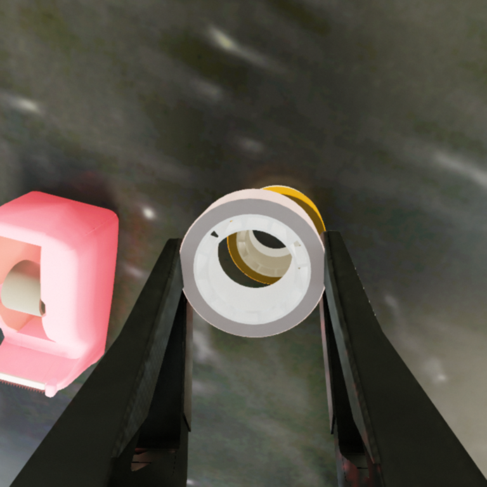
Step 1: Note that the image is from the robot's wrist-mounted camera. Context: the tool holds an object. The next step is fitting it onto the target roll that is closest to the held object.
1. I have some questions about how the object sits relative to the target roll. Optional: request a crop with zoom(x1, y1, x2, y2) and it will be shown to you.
zoom(150, 110, 400, 360)
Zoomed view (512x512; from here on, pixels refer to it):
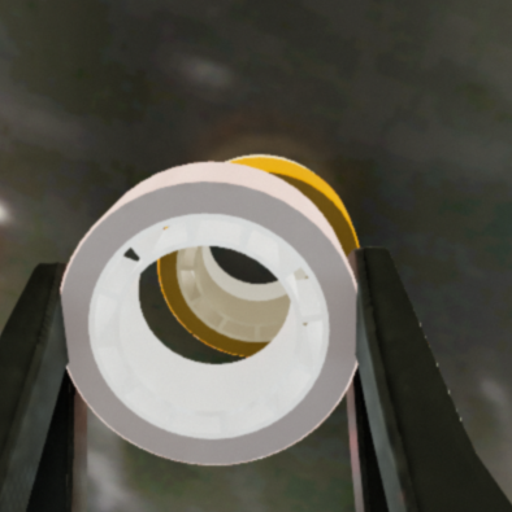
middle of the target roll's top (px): (257, 269)
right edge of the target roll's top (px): (361, 277)
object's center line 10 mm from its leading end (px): (210, 314)
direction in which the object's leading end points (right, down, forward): [0.09, -0.29, 0.95]
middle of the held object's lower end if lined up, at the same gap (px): (257, 336)
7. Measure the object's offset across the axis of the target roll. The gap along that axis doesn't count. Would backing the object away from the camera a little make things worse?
No
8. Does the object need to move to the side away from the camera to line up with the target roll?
Yes
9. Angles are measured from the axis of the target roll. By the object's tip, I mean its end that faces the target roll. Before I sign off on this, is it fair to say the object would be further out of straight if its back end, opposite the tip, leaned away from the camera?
No
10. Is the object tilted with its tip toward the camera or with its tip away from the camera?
It's tilted 5° with its tip away from the camera.
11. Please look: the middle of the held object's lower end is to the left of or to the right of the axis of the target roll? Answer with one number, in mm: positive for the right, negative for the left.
-7.7
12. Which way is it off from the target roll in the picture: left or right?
Left
